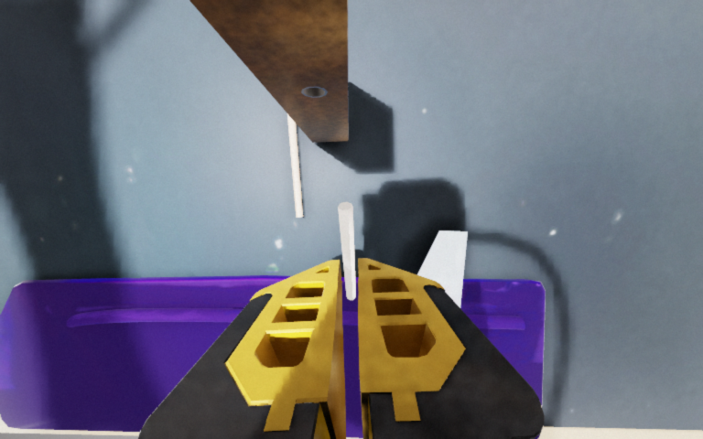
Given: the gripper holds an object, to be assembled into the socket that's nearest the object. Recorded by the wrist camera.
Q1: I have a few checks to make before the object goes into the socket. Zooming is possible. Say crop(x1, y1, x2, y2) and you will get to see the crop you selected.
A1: crop(190, 40, 500, 350)
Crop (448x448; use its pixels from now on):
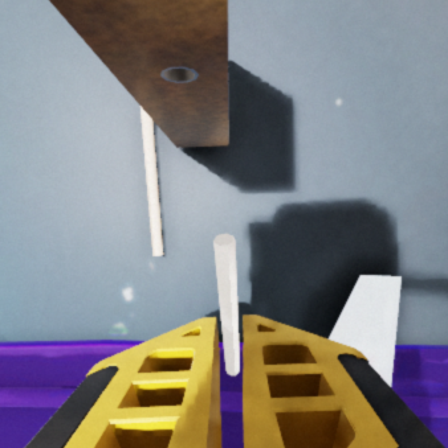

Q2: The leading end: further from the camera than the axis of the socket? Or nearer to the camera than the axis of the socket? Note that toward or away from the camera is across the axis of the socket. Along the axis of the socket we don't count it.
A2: Further

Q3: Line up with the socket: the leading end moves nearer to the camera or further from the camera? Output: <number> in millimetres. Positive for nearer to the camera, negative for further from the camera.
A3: +8.0

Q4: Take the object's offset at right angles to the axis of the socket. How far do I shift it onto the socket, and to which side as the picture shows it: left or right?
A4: 7.2 mm to the left

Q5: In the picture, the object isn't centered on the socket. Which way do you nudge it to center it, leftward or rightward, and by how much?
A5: Leftward, 7.2 mm

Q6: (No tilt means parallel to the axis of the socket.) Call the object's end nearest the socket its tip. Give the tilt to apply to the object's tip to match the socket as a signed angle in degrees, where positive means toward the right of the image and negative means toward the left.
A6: +2°

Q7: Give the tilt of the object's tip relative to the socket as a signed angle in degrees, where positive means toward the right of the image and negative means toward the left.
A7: -2°

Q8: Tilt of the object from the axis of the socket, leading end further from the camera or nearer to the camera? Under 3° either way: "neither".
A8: Nearer

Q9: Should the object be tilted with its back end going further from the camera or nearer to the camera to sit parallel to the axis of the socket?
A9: Nearer

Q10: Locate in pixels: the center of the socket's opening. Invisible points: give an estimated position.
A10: (179, 75)

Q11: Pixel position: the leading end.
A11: (224, 239)

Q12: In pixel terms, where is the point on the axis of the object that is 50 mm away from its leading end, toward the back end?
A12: (232, 358)

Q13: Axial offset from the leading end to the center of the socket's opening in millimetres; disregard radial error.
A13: 31.3 mm

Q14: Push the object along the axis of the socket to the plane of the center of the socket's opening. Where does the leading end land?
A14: (217, 90)

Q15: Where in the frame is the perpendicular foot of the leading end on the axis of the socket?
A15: (190, 245)
